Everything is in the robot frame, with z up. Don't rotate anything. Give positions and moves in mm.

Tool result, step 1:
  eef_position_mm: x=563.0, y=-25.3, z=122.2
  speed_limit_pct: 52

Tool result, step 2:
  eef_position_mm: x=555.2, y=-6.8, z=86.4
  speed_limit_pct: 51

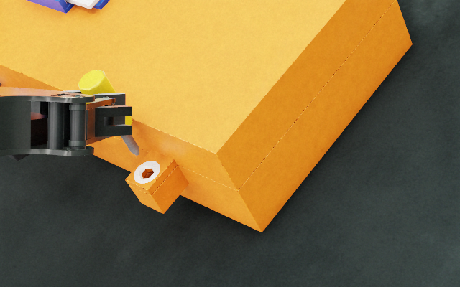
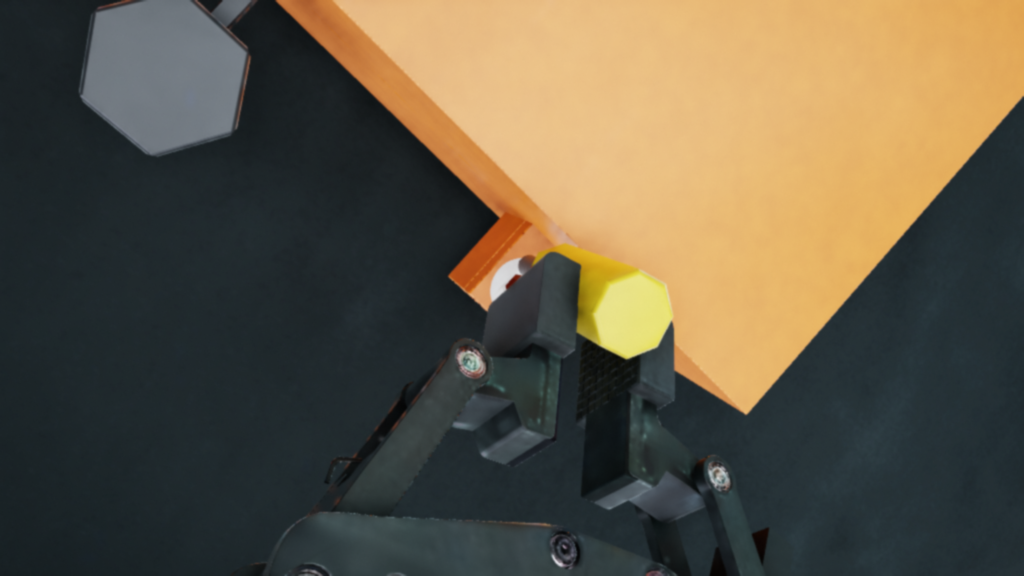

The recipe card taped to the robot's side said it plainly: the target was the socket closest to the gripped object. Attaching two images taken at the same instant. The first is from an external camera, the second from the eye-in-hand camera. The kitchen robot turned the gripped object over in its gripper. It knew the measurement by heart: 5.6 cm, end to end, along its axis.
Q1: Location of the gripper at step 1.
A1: x=563.0, y=-25.3, z=122.2
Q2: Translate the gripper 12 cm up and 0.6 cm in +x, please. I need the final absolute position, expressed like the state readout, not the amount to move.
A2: x=561.2, y=-6.8, z=206.4
